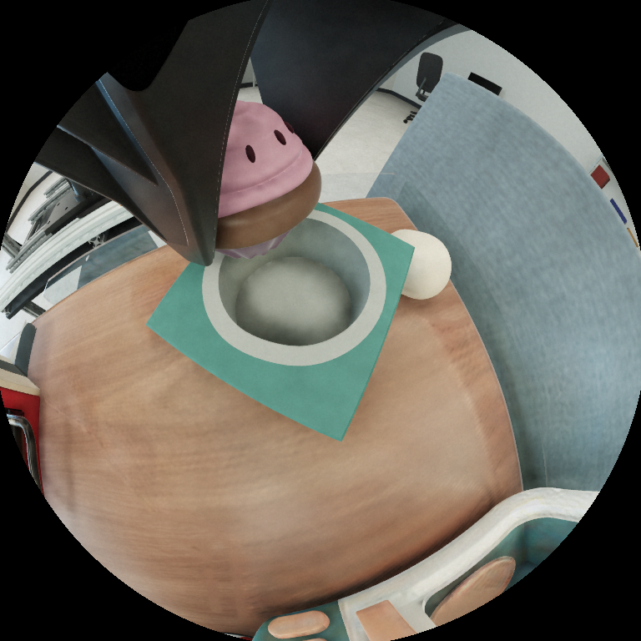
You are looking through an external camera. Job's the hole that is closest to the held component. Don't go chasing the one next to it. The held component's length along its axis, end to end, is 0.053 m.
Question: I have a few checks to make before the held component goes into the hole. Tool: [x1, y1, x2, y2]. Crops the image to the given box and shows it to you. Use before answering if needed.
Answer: [110, 60, 430, 380]
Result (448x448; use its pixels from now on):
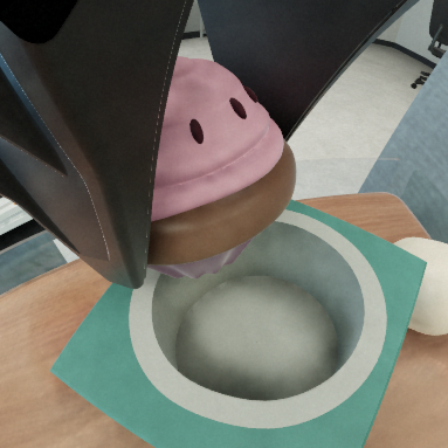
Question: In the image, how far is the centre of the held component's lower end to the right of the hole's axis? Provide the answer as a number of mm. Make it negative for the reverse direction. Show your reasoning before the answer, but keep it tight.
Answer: Bottom at [198, 243], hole at [258, 294]
Gap along the axis ≈ 2.7 mm
Pushed straight in, it lands at [199, 249]
Its miss has a component of 54.4 px to the left
Scale that way ≈ 3.62 px/mm
Offset = 54.4 / 3.62 = 15.0 mm
Final answer: -15.0
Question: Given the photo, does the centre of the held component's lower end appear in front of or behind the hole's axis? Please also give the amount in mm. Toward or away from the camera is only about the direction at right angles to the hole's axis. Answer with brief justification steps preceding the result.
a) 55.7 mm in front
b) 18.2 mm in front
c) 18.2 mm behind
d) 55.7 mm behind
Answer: Bottom at [198, 243], hole at [258, 294]
Gap along the axis ≈ 2.7 mm
Pushed straight in, it lands at [199, 249]
Its miss has a component of 50.9 px away from the viewer
Scale that way ≈ 2.8 px/mm
Offset = 50.9 / 2.8 = 18.2 mm
Final answer: c
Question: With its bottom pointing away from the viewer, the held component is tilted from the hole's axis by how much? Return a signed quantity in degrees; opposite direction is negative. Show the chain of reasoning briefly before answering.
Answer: If it were straight, the held component would be seen about 44° from end-on
It's seen about 45° from end-on
Its tail end leans 45 - 44 = 1° away from the viewer, so its bottom points toward the viewer
Final answer: -1
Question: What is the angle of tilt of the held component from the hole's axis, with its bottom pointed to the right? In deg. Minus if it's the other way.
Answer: +3
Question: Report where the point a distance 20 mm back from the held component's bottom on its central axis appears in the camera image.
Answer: [185, 188]
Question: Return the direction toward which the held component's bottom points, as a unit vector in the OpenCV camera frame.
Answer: [-0.07, 0.37, 0.93]
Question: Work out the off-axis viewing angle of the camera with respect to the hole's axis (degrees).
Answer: 34°
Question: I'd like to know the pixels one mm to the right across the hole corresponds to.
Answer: 3.8
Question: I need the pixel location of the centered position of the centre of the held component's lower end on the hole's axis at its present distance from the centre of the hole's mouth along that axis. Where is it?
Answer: [258, 288]
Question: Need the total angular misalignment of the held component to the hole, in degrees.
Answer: 3°
